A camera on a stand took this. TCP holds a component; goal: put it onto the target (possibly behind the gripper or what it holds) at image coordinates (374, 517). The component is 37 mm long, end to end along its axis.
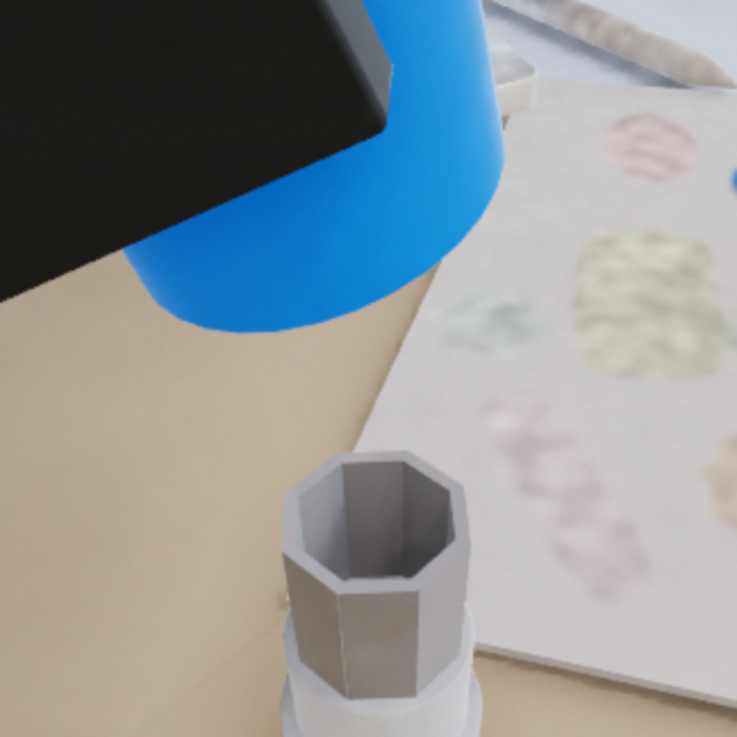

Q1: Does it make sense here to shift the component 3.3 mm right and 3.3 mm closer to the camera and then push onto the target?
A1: Not yet. That move goes the wrong way. Tilt the component's upper end 14 degrees right and 3 degrees farther from the camera, pivoting on its leading end. Move the component 3.3 mm right and 3.3 mm farther from the camera. Then slide it straight on.
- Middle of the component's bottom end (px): (314, 198)
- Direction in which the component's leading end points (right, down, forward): [0.29, 0.53, 0.80]
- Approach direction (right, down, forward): [0.05, 0.60, 0.80]
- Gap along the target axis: 34.9 mm
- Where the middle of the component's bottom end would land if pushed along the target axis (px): (341, 547)
